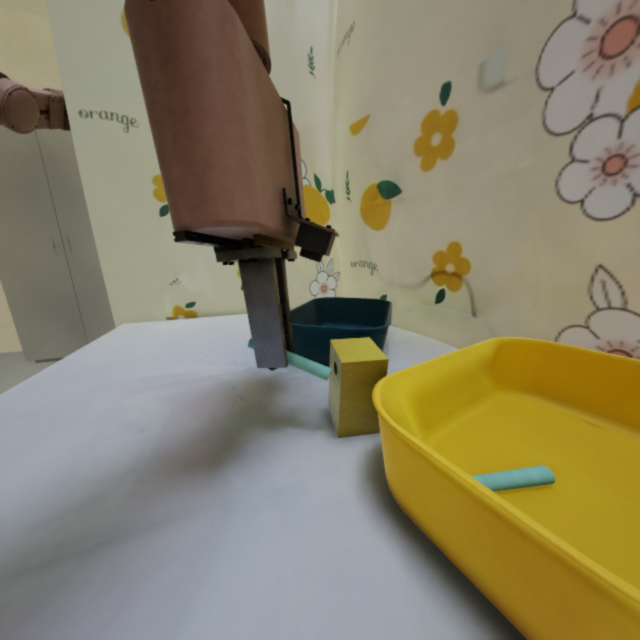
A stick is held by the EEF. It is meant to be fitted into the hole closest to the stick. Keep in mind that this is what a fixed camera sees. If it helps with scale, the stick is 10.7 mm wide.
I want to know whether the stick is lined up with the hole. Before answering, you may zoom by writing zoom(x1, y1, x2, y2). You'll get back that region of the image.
zoom(250, 330, 350, 430)
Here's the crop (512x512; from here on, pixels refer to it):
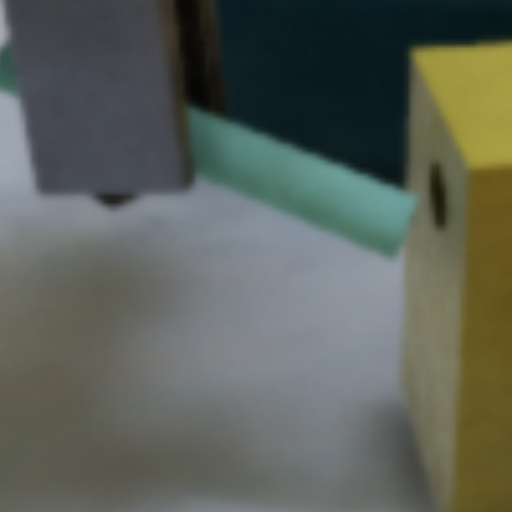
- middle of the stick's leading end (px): [407, 229]
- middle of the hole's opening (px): [438, 196]
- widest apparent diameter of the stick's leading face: 68 px
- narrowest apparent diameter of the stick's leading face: 1 px
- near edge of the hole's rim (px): [445, 195]
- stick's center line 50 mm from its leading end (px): [126, 112]
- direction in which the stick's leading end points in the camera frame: [0.93, 0.36, -0.10]
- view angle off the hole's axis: 77.7 degrees
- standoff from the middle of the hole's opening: 5.8 mm
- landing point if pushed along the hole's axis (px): [442, 226]
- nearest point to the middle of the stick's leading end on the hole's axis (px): [403, 199]
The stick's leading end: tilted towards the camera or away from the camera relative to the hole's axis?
towards
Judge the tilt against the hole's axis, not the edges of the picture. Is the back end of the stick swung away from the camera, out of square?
Yes
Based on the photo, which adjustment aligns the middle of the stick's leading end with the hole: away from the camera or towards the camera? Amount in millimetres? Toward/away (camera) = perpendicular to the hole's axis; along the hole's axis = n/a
Unclear from this view: somewhere between 4.0 mm towards and 13.0 mm away. I'd look again from closer, or from another side.
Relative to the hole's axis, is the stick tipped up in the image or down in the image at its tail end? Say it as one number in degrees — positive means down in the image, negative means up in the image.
-26.7
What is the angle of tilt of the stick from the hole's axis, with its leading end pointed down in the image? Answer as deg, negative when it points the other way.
+26.7
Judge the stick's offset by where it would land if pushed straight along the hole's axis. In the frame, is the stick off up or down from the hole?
down
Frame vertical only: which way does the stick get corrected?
Toward the top
